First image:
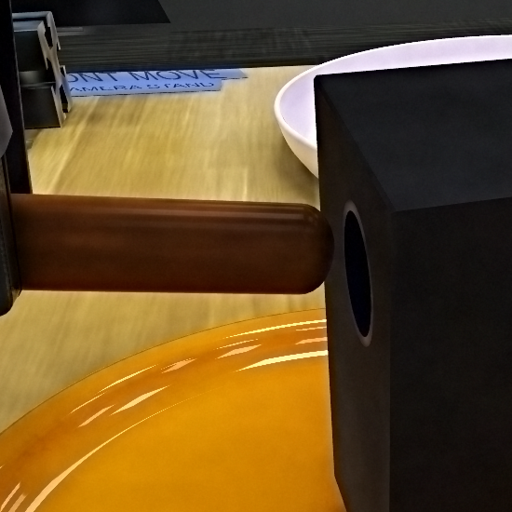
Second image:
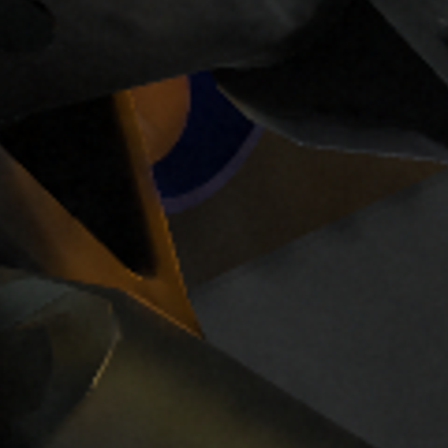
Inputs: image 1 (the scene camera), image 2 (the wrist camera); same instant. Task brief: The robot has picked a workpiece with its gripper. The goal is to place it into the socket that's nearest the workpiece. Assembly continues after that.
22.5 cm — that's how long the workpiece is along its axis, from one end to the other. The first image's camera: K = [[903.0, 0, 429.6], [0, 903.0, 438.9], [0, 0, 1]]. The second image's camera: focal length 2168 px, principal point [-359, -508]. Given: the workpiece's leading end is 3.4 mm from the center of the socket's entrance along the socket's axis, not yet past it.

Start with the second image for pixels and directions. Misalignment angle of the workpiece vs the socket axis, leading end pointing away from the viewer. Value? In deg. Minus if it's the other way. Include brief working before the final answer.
If it were straight, the workpiece would be seen about 59° from end-on
It's seen about 50° from end-on
Its back end leans 59 - 50 = 9° toward the viewer, so its leading end points away from the viewer
=> +9

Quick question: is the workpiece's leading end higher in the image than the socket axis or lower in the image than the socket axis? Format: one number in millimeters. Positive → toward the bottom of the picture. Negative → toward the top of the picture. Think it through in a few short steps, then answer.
Leading end at [161, 125], socket at [197, 102]
Gap along the axis ≈ 3.4 mm
Pushed straight in, it lands at [189, 150]
Its miss has a component of 41.1 px toward the bottom of the picture
Scale that way ≈ 11.88 px/mm
Offset = 41.1 / 11.88 = 3.5 mm
=> +3.5

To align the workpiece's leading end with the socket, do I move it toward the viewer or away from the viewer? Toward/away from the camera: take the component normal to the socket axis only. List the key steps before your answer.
The second image: leading end at [161, 125], socket at [197, 102]
The first image: leading end at [334, 250], socket at [357, 275]
Let g be the gap along the axis, d the offset away from the second image's camera, and s the offset downward in the second image
s ≈ 3.5 mm
In the second image it looks 1.0 mm out along the axis: 0.86 g + 0.51 d - 0.01 s = 1.0
In the first image it looks -4.0 mm across the axis (down is positive): 1.0 d - 0.05 s = -4.0
Solving: g = 3.5 mm, d = -3.8 mm
=> away
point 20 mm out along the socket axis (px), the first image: [223, 294]
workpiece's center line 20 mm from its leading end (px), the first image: [192, 245]
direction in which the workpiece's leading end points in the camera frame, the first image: [0.98, -0.01, 0.21]
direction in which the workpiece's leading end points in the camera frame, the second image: [0.65, 0.68, 0.34]
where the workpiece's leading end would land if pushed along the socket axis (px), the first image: [357, 247]

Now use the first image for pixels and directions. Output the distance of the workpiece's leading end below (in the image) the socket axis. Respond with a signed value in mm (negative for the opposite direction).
-4.0

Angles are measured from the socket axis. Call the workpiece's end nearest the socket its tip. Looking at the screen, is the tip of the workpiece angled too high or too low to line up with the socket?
Too low

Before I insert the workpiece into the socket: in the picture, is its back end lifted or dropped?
Lifted
